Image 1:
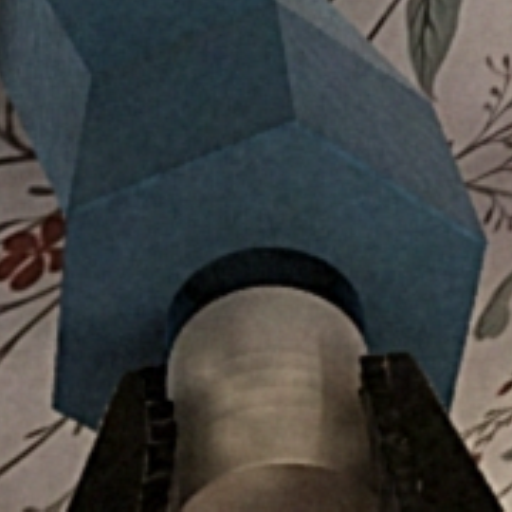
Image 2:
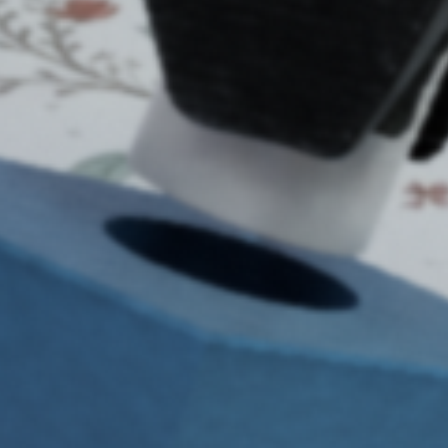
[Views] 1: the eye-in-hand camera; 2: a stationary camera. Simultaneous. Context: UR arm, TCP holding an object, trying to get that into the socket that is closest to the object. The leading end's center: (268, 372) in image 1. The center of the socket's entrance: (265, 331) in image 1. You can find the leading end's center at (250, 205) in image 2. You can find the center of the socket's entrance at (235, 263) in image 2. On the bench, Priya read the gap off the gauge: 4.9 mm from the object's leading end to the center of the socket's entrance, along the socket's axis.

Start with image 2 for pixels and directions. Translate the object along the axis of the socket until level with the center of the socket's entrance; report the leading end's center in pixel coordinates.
(231, 261)
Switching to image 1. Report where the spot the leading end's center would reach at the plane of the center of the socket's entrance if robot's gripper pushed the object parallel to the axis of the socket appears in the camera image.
(265, 334)
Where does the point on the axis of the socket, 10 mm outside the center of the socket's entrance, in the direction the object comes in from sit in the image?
(272, 412)
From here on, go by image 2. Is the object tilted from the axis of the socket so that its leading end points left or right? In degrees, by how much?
3.5 deg left
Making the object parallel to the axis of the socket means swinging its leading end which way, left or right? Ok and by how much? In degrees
3.5 deg right
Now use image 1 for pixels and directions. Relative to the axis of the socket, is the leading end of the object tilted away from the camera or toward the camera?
Away
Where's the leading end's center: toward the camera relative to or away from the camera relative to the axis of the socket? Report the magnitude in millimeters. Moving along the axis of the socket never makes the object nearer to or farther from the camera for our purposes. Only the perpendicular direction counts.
0.4 mm away
